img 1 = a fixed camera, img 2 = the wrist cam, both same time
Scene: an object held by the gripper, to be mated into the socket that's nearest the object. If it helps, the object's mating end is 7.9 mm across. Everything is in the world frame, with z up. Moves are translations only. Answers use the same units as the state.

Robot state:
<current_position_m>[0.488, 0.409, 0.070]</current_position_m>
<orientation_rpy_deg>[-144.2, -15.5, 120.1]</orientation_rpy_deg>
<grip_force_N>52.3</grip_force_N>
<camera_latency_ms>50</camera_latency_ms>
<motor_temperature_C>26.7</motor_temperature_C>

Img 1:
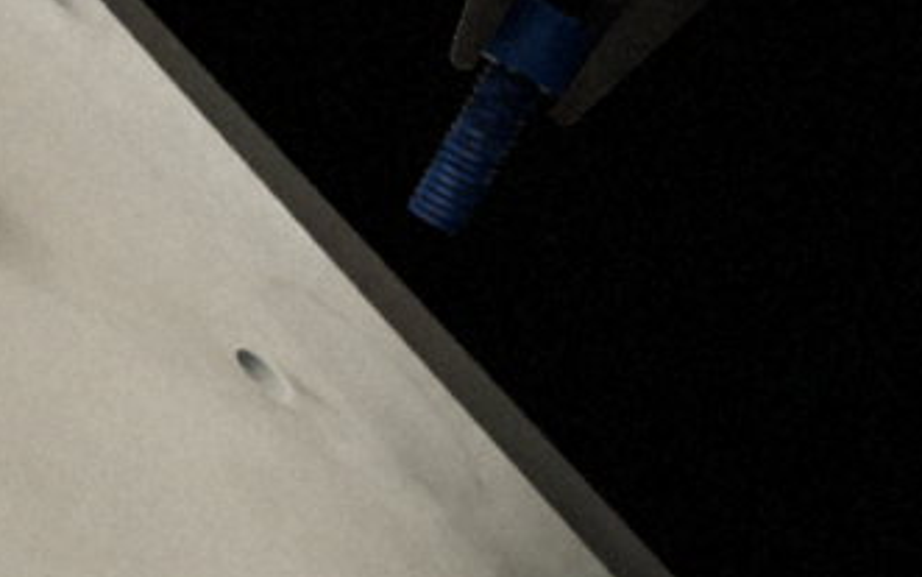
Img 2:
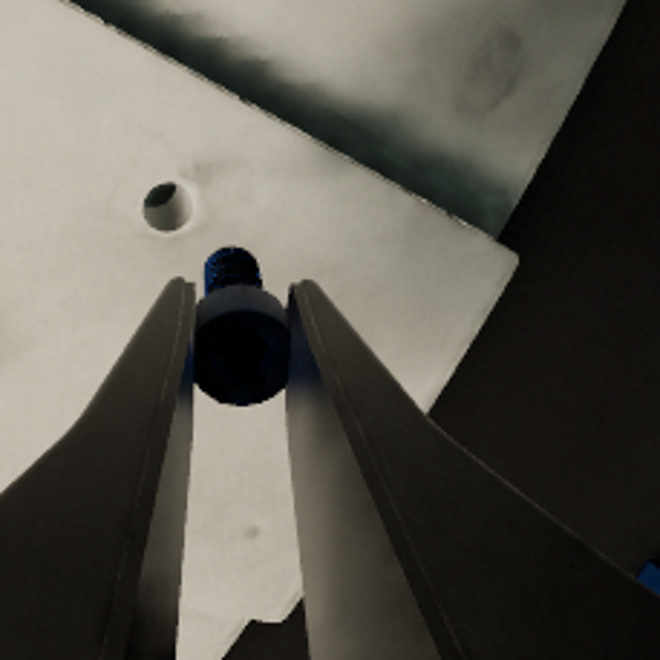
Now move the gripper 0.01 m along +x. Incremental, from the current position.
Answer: [0.010, 0.000, 0.000]

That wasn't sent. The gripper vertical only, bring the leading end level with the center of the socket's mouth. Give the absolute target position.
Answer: [0.488, 0.409, 0.040]
